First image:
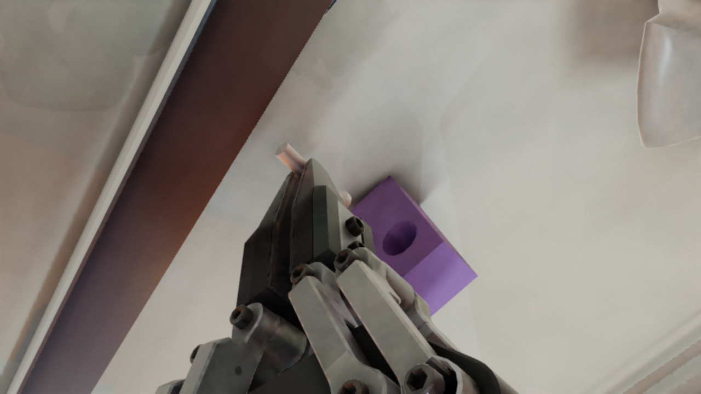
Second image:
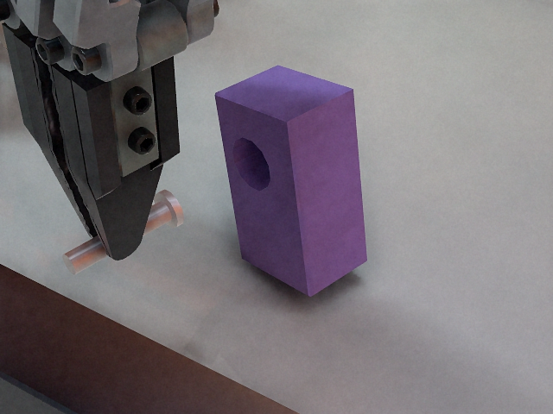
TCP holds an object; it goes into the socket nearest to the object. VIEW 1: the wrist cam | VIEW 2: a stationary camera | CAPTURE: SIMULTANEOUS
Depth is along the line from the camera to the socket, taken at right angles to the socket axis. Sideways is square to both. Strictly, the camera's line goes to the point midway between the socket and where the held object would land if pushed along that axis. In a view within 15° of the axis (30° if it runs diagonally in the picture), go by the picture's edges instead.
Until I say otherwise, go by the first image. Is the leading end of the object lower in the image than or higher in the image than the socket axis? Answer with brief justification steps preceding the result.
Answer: Leading end at (340, 205), socket at (399, 237)
Gap along the axis ≈ 30.3 mm
Pushed straight in, it lands at (391, 252)
Its miss has a component of 16.2 px down in the image
Scale that way ≈ 2.67 px/mm
Offset = 16.2 / 2.67 = 6.1 mm
=> lower
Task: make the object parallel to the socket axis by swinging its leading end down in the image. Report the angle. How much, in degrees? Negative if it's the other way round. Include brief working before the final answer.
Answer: Leading end at (340, 205)
30 mm back along its center line: (281, 149)
If it were straight, that would be at (281, 151)
The difference has a component of 1.8 px up in the image
At about 3.14 px/mm, that's 1.8 / 3.14 = 0.6 mm
Its rear end leans asin(0.6 / 30) = 1° that way, so its leading end points down in the image
=> -1
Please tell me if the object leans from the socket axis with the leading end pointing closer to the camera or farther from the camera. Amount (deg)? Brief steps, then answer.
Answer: Leading end at (340, 205)
30 mm back along its center line: (281, 149)
If it were straight, that would be at (281, 151)
The difference has a component of 1.7 px farther from the camera
At about 1.29 px/mm, that's 1.7 / 1.29 = 1.3 mm
Its rear end leans asin(1.3 / 30) = 2° that way, so its leading end points closer to the camera
=> closer, 2°
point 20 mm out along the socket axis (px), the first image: (367, 207)
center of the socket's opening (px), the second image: (251, 164)
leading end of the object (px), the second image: (172, 207)
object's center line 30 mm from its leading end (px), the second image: (69, 264)
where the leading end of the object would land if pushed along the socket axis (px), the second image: (263, 160)
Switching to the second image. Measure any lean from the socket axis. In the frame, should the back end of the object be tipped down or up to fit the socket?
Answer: up
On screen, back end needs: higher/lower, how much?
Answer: Higher, 2°
